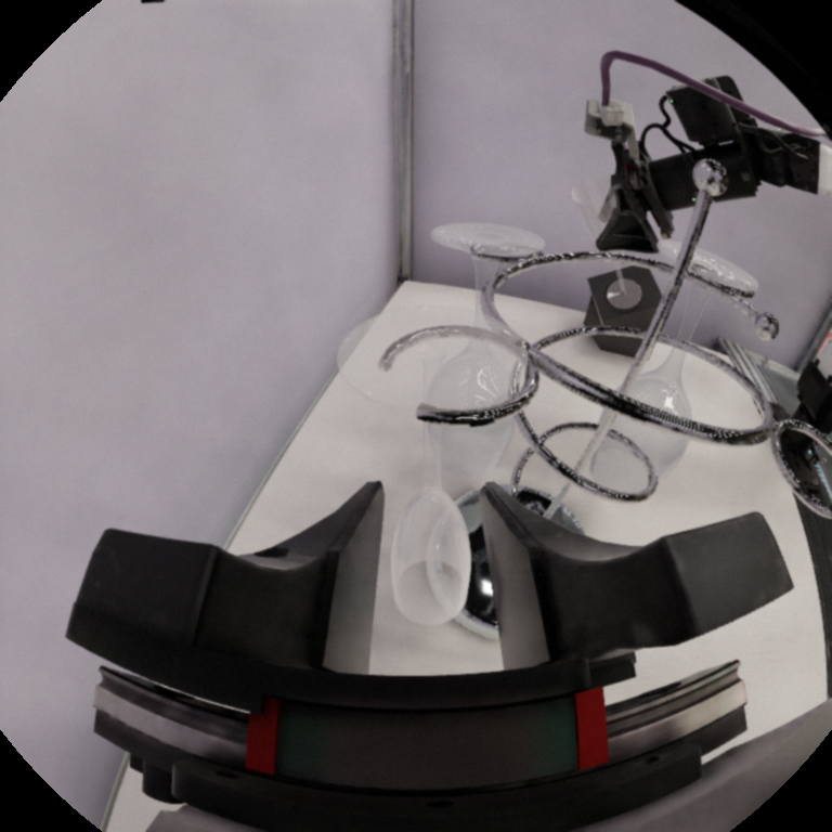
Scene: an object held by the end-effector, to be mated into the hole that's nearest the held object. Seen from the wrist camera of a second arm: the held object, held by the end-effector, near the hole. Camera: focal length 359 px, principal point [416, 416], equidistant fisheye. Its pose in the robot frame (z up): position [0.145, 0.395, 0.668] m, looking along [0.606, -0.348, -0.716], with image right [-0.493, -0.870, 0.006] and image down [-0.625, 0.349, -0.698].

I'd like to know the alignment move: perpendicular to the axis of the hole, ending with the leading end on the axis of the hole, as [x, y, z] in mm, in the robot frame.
[5.0, -1.3, 1.0]

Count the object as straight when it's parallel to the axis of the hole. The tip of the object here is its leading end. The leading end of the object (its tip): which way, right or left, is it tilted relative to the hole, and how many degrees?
Right, 2°

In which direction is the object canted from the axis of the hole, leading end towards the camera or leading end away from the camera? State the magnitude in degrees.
away, 2°

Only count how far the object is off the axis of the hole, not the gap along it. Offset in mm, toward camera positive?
5 mm

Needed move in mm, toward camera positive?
-5 mm

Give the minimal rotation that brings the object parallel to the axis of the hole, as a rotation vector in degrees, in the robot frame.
[3, 0, 0]

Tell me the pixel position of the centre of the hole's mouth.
[622, 293]

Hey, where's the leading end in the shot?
[624, 293]

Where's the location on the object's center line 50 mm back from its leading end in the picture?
[619, 273]

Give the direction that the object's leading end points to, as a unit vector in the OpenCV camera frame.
[0.59, 0.30, 0.75]

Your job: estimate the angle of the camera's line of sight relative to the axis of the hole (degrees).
38°

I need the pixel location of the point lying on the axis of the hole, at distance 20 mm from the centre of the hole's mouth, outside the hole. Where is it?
[620, 285]

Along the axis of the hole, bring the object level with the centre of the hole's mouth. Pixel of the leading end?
[624, 295]
